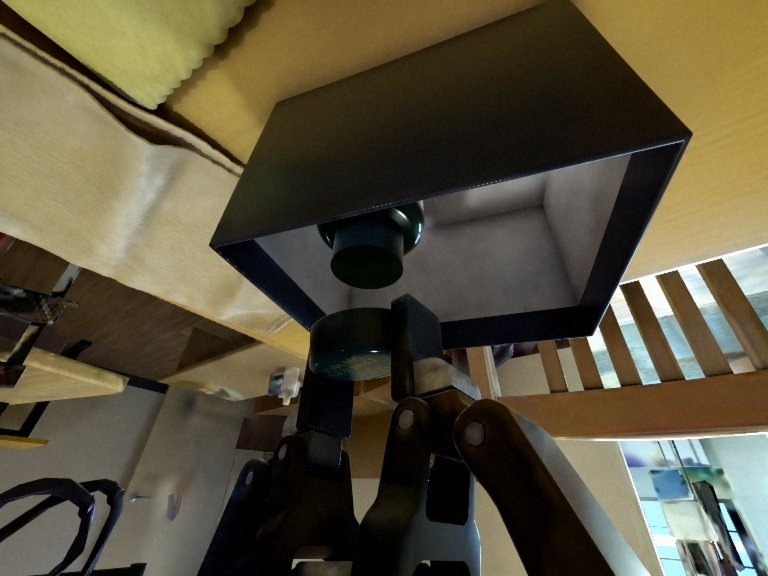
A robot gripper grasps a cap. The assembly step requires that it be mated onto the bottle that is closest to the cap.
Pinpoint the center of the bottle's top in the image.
[366, 269]
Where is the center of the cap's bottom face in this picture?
[361, 328]
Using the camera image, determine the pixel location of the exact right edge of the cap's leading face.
[410, 325]
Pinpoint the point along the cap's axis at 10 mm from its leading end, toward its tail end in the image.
[363, 353]
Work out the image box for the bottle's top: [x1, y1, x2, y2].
[330, 244, 403, 289]
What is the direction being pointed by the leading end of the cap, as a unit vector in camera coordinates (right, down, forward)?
[-0.11, -0.86, 0.49]
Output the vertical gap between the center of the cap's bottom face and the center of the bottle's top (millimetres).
25.4
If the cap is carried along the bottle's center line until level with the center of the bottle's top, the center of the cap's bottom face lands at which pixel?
[365, 276]
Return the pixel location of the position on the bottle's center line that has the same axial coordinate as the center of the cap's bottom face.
[362, 322]
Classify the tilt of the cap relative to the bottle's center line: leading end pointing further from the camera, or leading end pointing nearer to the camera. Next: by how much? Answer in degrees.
4° nearer
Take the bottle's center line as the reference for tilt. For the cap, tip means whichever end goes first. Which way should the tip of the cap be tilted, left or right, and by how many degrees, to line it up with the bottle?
Right, 9 degrees
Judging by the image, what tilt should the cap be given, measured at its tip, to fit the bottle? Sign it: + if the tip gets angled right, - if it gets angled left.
9°
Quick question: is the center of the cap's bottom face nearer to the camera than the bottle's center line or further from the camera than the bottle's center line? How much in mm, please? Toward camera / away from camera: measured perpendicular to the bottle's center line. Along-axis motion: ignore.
5.3 mm further
